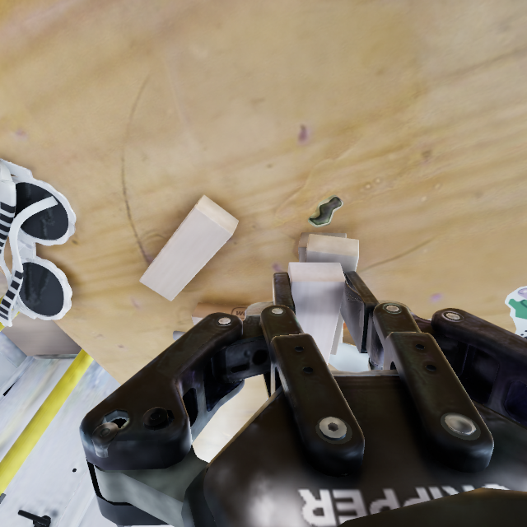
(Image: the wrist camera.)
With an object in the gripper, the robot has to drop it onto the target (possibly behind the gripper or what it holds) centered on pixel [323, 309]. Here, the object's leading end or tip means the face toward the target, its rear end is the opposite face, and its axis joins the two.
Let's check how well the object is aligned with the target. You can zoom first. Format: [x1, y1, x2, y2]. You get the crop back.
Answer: [240, 200, 450, 410]
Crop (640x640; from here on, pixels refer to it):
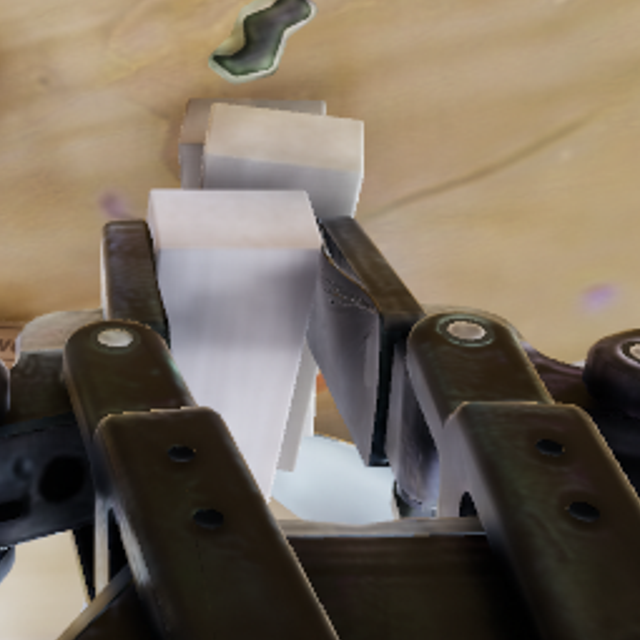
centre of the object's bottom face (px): (203, 358)
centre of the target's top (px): (254, 332)
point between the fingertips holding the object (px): (223, 275)
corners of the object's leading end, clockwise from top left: (148, 187), (306, 188), (245, 491), (122, 492)
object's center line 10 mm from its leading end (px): (210, 402)
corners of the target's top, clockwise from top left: (201, 150), (366, 171), (296, 475), (168, 454)
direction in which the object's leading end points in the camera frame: [-0.03, -0.61, 0.79]
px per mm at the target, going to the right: 5.8
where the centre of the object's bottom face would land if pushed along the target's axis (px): (206, 340)
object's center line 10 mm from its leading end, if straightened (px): (197, 402)
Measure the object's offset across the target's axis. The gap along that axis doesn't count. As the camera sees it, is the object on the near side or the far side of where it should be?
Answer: the far side
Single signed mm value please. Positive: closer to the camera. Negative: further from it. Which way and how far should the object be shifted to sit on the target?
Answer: 3.6
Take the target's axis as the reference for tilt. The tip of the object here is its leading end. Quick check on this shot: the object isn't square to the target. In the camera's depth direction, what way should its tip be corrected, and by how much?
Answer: Toward the camera, 2°
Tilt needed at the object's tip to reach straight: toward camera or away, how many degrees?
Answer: Toward, 2°
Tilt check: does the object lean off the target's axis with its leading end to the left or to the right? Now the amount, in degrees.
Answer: 13° left
